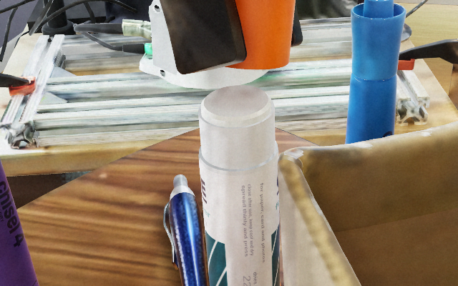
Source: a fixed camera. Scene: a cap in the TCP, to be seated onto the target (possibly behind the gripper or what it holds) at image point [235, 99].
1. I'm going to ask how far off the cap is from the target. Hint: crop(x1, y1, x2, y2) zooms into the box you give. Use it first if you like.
crop(120, 0, 320, 200)
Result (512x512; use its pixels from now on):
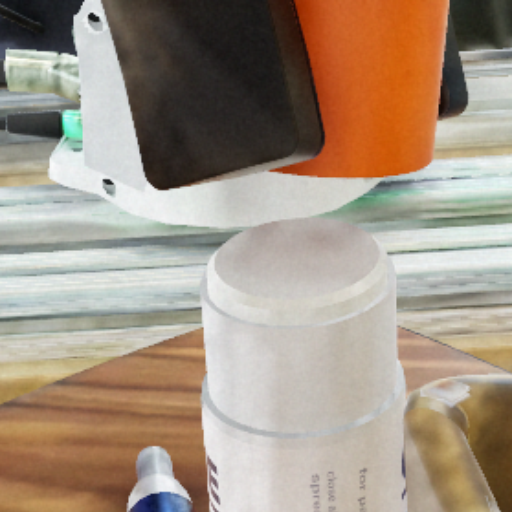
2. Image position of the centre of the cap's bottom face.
(320,152)
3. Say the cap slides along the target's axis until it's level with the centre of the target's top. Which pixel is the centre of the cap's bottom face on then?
(325,244)
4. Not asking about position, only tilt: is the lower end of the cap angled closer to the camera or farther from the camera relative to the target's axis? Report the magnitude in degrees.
closer, 13°
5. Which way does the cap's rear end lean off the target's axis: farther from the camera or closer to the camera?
farther
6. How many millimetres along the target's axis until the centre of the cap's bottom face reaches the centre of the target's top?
12.7 mm
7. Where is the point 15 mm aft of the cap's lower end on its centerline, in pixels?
(329,29)
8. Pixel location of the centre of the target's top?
(296,254)
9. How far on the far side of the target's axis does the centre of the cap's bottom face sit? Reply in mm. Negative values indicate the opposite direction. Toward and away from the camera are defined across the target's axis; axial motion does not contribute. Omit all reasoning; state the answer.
+2.4
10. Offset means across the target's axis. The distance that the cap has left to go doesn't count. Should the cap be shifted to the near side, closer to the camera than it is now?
Yes
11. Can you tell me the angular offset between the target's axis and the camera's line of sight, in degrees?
62°
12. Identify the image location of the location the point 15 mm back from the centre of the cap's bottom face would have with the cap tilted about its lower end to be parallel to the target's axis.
(314,37)
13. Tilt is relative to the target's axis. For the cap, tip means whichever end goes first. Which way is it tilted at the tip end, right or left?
left
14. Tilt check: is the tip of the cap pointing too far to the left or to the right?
left
